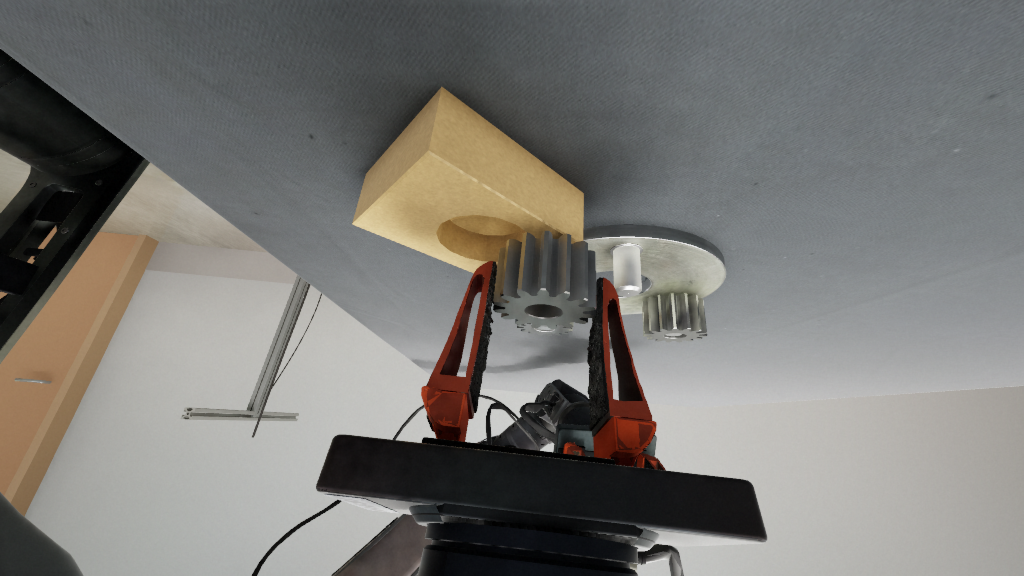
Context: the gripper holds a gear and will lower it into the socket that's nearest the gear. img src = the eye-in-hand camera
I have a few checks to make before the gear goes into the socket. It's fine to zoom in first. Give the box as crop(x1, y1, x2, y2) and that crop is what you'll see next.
crop(360, 70, 740, 450)
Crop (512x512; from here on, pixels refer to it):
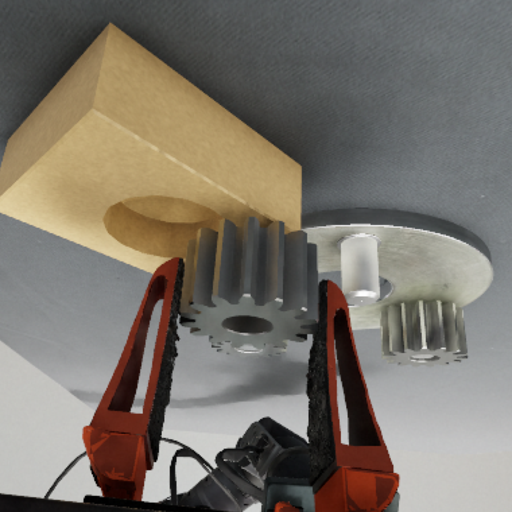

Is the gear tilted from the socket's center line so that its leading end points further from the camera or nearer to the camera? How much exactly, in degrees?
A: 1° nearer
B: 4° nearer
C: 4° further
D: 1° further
C

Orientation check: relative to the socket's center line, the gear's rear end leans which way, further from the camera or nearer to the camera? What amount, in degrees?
Nearer, 4°

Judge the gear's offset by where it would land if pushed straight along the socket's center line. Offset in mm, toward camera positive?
2.8 mm

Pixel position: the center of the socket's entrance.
[167, 230]

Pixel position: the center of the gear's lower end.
[251, 253]

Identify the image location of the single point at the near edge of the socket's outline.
[164, 195]

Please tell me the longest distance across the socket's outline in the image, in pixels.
130 px

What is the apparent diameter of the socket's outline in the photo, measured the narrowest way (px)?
61 px

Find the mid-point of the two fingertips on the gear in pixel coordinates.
[251, 269]

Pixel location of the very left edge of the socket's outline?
[103, 225]

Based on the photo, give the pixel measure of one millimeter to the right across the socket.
3.0

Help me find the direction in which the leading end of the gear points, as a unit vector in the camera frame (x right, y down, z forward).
[0.09, -0.90, 0.43]

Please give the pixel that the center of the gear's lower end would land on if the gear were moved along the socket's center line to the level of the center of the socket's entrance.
[252, 234]
